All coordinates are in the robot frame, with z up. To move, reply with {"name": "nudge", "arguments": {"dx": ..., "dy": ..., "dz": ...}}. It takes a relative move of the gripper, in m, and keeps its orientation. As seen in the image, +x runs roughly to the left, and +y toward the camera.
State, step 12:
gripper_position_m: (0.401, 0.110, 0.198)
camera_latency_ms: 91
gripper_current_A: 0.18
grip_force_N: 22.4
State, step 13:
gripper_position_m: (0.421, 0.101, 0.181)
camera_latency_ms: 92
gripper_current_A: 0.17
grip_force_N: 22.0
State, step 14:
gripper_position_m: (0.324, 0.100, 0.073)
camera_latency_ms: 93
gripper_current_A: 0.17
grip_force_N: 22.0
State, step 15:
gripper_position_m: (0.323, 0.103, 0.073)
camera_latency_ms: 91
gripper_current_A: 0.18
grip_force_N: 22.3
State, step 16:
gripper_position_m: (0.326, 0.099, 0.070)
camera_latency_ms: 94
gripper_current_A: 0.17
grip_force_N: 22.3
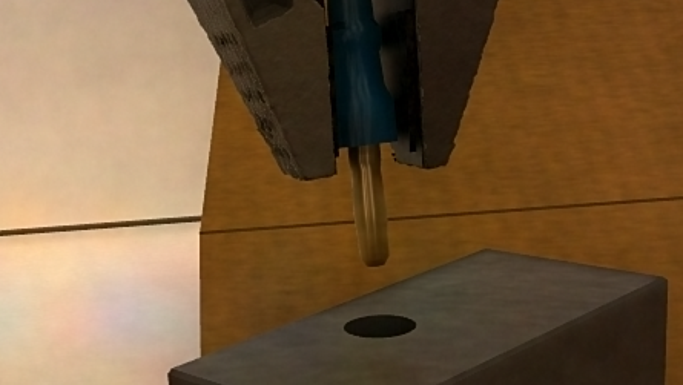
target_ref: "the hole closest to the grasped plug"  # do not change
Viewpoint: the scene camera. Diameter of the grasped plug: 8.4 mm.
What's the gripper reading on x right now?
0.326 m

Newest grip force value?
22.3 N

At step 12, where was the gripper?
(0.401, 0.110, 0.198)

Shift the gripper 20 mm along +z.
{"name": "nudge", "arguments": {"dx": 0.000, "dy": 0.000, "dz": 0.020}}
